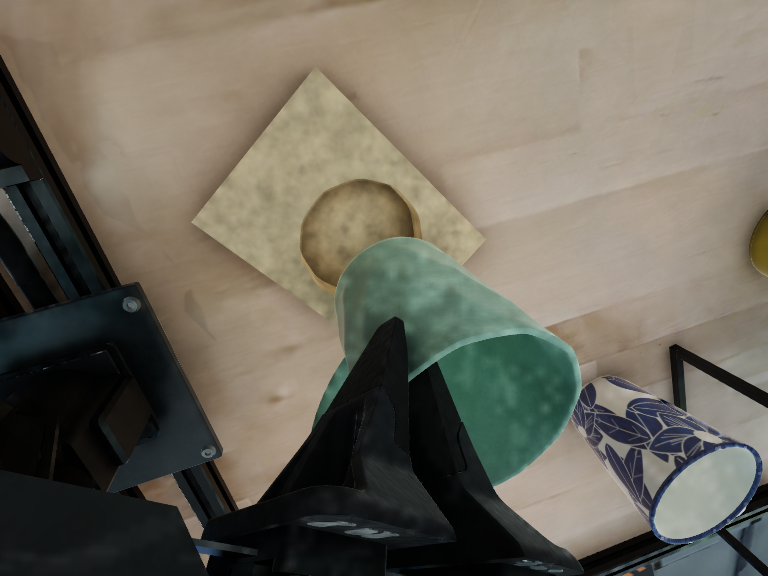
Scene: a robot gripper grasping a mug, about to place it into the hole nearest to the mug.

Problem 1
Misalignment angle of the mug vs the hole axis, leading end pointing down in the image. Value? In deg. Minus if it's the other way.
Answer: -9
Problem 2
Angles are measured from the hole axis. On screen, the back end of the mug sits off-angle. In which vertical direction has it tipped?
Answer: Down
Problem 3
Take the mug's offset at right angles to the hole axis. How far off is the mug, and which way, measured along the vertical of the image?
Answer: 25 mm toward the bottom
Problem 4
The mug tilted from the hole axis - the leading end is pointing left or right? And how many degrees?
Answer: left, 4°
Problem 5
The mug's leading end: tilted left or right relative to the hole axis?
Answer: left
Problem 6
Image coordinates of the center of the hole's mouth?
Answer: (362, 243)
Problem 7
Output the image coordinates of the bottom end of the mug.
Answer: (394, 292)
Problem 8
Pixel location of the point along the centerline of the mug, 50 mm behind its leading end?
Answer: (427, 344)
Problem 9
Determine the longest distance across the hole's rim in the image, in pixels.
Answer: 124 px
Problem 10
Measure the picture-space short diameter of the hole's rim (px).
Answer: 120 px
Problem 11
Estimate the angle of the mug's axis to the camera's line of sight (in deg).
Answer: 35°
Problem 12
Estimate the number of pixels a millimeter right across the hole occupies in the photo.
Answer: 1.7
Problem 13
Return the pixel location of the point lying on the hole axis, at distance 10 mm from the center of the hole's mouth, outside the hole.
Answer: (365, 247)
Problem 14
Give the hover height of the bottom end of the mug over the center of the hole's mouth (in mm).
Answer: 20 mm
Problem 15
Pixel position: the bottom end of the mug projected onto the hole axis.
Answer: (369, 252)
